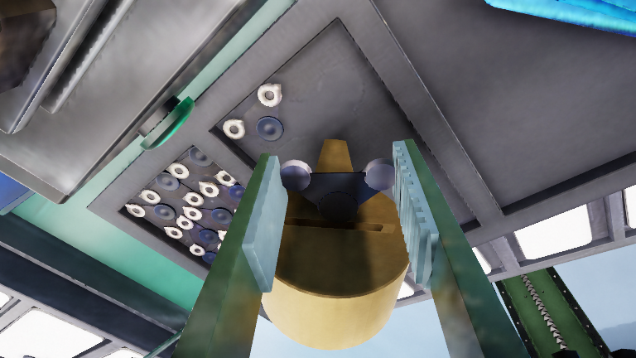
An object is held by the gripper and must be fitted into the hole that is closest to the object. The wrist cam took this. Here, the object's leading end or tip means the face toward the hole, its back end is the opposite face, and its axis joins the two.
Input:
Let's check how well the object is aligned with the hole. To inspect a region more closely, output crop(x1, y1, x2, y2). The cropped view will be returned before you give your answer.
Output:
crop(230, 90, 460, 320)
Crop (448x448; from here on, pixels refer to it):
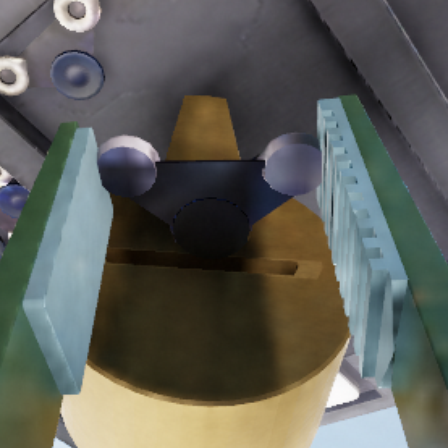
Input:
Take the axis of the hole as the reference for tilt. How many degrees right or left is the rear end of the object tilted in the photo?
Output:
5° left.
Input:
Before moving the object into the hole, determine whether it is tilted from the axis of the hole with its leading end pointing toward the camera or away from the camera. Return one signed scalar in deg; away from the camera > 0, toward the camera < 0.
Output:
-4
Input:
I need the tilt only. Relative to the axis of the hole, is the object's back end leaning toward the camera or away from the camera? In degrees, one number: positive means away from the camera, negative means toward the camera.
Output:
4
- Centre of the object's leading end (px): [211, 258]
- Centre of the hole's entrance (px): [200, 261]
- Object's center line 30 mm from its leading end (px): [210, 141]
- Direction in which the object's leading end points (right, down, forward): [0.05, 0.85, 0.53]
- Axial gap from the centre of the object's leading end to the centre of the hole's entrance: 1.3 mm
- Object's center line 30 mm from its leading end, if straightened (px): [223, 148]
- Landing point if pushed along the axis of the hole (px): [211, 262]
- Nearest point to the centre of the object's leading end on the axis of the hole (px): [200, 257]
